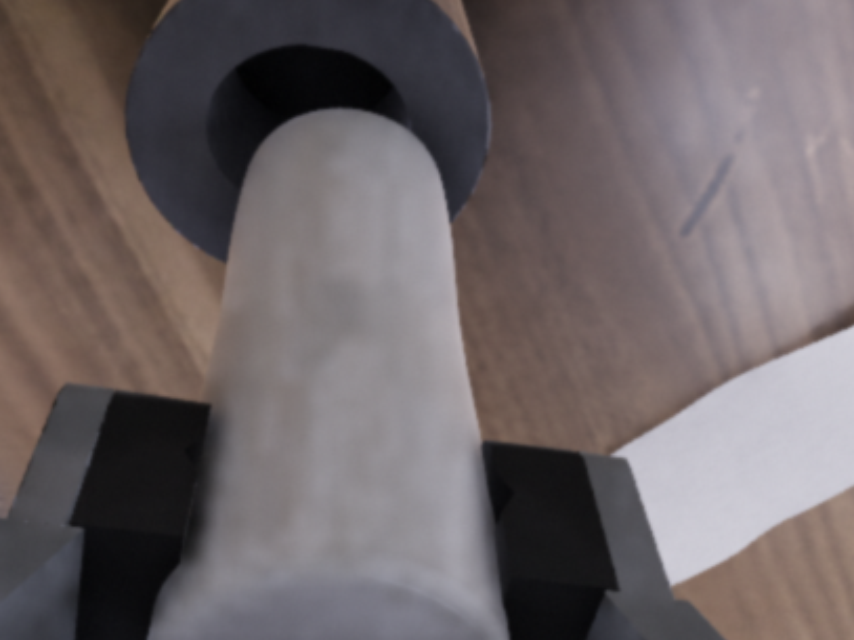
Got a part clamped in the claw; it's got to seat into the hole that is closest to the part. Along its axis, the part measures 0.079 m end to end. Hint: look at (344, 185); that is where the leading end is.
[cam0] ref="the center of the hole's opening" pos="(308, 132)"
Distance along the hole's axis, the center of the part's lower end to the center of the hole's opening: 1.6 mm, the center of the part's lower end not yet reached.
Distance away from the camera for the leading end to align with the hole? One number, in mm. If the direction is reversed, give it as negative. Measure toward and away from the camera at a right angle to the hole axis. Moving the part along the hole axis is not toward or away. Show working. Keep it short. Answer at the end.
Leading end at (344, 185), hole at (308, 132)
Gap along the axis ≈ 1.6 mm
Pushed straight in, it lands at (344, 180)
Its miss has a component of 45.3 px further from the camera
Scale that way ≈ 5.51 px/mm
Offset = 45.3 / 5.51 = 8.2 mm
Answer: -8.2

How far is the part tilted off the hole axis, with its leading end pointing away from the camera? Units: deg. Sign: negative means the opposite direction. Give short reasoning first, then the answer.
Leading end at (344, 185)
50 mm back along its center line: (336, 423)
If it were straight, that would be at (337, 415)
The difference has a component of 8.1 px further from the camera
At about 7.02 px/mm, that's 8.1 / 7.02 = 1.2 mm
Its rear end leans asin(1.2 / 50) = 1° that way, so its leading end points nearer to the camera
Answer: -1

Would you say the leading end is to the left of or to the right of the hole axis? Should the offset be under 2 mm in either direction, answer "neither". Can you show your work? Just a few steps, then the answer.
Leading end at (344, 185), hole at (308, 132)
Gap along the axis ≈ 1.6 mm
Pushed straight in, it lands at (344, 180)
Its miss has a component of 38.7 px to the right
Scale that way ≈ 6.24 px/mm
Offset = 38.7 / 6.24 = 6.2 mm
Answer: right

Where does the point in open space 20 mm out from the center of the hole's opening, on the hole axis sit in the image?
(301, 198)
